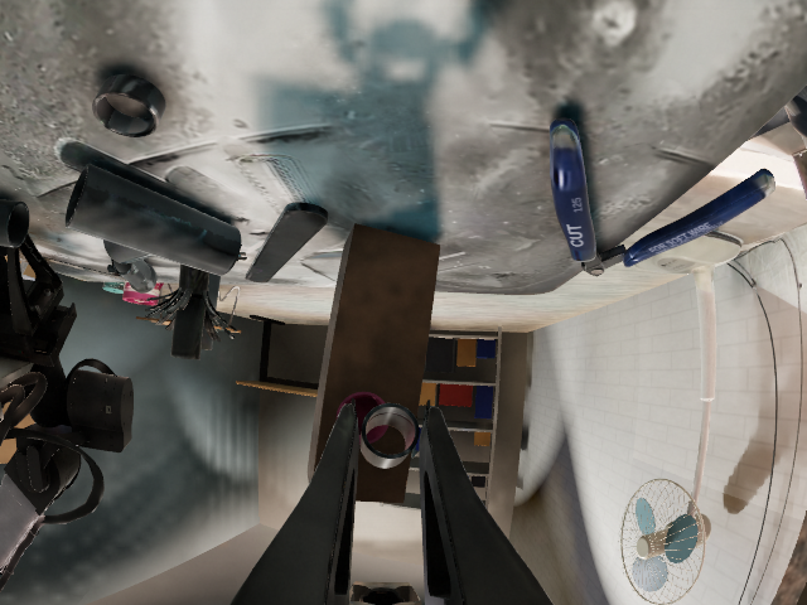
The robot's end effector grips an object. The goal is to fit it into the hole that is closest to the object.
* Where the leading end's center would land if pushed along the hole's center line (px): (370, 431)
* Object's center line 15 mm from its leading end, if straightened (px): (395, 455)

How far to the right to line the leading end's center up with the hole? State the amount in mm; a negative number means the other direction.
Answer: -3.2

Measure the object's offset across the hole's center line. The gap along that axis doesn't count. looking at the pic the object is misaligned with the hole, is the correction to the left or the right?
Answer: to the left
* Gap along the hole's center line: 25.9 mm
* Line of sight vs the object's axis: 13°
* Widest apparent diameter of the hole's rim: 48 px
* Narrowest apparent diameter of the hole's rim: 47 px
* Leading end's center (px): (384, 444)
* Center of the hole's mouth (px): (363, 418)
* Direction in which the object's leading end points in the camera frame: [-0.13, 0.57, 0.81]
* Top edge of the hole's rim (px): (363, 394)

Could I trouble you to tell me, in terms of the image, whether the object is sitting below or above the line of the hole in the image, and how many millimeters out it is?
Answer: Below, 6.2 mm

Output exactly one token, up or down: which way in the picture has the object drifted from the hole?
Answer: down
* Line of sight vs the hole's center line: 15°

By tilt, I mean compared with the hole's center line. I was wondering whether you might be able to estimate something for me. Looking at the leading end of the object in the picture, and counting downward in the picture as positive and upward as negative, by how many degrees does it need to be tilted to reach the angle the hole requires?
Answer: -26°

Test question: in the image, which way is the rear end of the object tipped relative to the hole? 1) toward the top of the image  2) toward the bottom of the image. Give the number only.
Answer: 1
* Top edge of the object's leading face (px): (383, 422)
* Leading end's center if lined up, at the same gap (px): (376, 430)
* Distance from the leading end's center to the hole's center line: 7.0 mm
